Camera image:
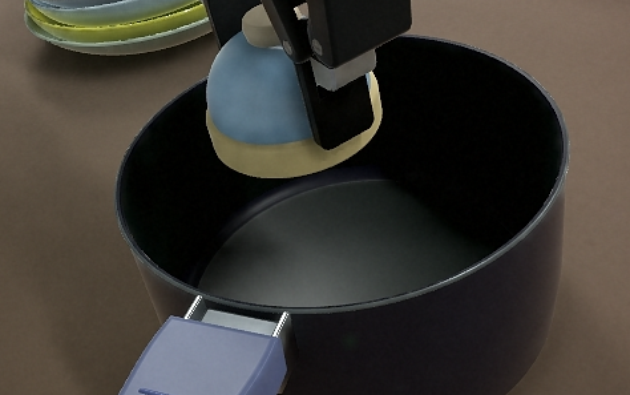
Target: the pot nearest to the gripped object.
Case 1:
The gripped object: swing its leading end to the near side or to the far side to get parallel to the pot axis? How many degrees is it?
1 degree to the near side
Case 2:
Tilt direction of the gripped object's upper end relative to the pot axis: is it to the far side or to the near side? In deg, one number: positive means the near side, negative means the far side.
1
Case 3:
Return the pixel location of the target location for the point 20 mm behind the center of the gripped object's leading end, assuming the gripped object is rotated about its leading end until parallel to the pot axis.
[287, 79]
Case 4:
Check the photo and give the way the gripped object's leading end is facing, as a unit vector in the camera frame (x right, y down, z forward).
[0.20, 0.80, 0.57]
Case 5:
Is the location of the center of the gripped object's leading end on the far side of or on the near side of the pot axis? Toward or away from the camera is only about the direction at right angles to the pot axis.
Far side
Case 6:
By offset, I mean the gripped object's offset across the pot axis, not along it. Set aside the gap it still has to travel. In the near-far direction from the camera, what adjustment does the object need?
Move it nearer the camera.
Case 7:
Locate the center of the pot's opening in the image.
[333, 142]
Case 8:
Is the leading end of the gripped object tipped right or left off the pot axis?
Right
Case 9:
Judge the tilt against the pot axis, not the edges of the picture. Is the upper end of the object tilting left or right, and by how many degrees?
Left, 2 degrees
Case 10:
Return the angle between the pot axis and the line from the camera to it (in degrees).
55
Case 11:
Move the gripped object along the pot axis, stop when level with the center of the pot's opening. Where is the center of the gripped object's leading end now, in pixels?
[300, 142]
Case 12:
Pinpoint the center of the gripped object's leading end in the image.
[296, 124]
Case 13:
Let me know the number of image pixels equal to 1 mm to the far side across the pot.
1.5
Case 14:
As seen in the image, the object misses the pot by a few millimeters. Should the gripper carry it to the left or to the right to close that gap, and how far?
To the right, 12.3 mm
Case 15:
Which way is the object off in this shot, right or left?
It's off to the left.
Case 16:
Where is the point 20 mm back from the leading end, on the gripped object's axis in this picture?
[286, 80]
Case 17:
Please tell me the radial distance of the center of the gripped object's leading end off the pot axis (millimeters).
13.0
